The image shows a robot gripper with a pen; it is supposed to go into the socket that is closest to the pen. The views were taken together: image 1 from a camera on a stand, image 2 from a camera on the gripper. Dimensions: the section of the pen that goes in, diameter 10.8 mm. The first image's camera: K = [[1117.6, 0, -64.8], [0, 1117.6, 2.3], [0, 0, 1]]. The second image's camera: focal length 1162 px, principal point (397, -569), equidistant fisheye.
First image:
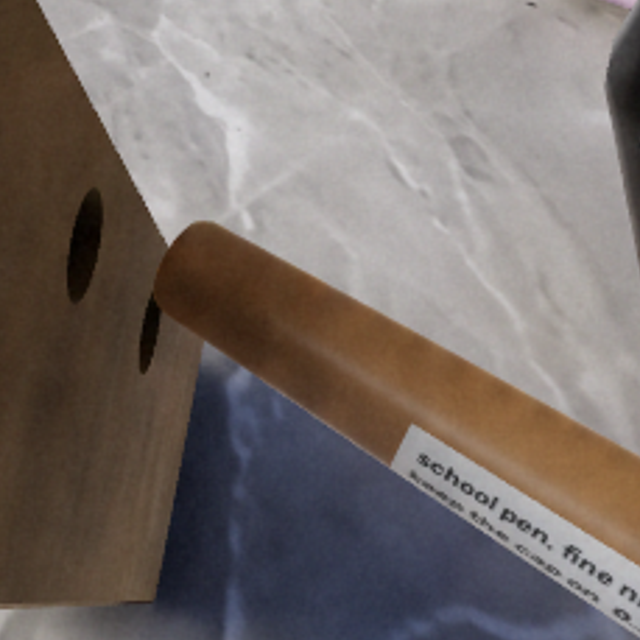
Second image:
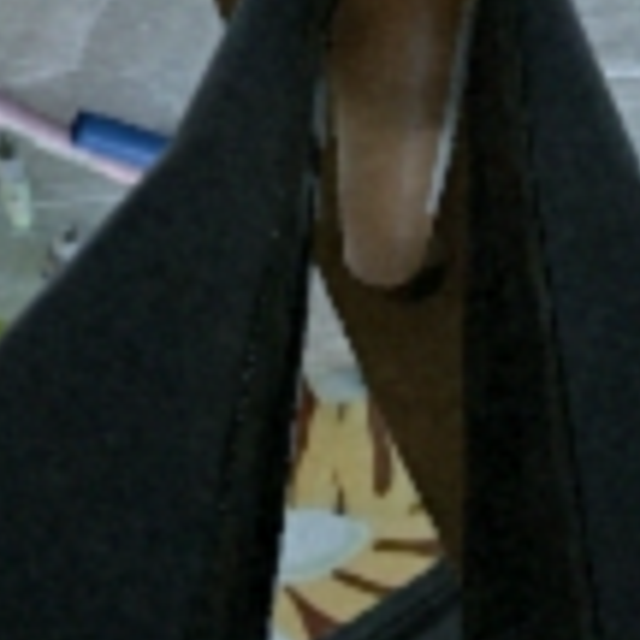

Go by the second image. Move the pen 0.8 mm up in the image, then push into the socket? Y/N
No. Swing the pen's rear end 20° left and 6° down in the image, pivoting on its leading end. Then make that move, and guide it straight in.
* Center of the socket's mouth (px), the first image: (85, 245)
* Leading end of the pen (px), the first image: (173, 257)
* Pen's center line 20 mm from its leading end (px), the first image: (373, 380)
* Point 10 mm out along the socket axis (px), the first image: (186, 266)
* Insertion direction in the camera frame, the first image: [-0.91, -0.12, 0.40]
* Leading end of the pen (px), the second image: (383, 257)
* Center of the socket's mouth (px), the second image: (405, 265)
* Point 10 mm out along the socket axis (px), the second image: (381, 248)
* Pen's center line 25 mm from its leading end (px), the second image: (390, 181)
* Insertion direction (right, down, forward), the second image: [0.30, 0.78, 0.54]
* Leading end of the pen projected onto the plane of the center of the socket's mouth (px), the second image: (404, 271)
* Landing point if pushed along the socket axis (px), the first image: (85, 238)
